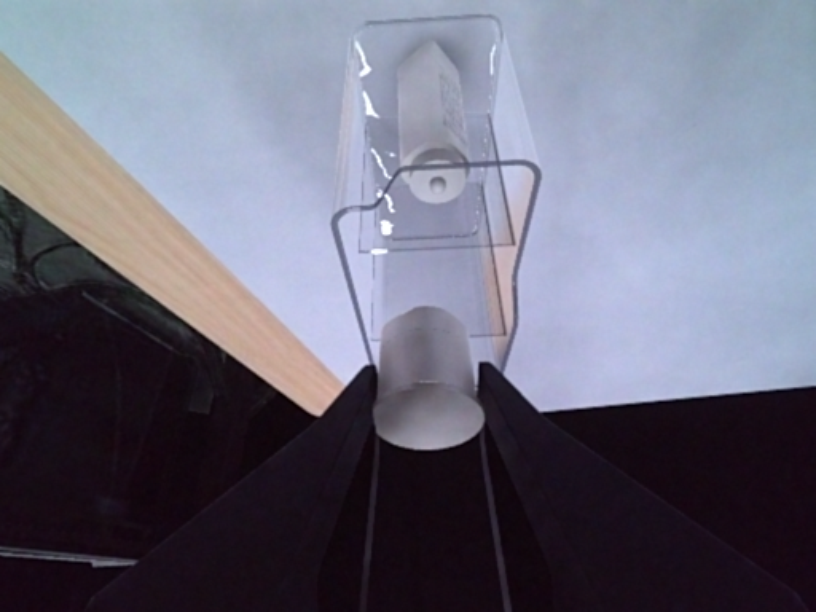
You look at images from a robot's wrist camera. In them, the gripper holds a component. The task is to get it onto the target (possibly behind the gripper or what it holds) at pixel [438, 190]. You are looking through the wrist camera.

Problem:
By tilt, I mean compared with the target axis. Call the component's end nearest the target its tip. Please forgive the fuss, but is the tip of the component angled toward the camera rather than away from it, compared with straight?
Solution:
No
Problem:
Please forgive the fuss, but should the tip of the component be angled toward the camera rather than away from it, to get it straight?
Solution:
Yes
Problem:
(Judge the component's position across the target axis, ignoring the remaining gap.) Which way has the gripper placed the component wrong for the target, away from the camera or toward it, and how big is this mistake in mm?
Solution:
Away from the camera, 1.4 mm.
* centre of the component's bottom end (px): [424, 337]
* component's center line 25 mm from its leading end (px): [427, 416]
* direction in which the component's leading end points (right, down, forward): [0.00, -0.70, 0.72]
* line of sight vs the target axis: 43.6 degrees
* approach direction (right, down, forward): [-0.02, -0.84, 0.54]
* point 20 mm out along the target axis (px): [441, 236]
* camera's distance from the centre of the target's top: 15.9 cm
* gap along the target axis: 54.7 mm
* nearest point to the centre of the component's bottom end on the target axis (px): [448, 333]
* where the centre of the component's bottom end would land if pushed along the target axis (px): [418, 195]
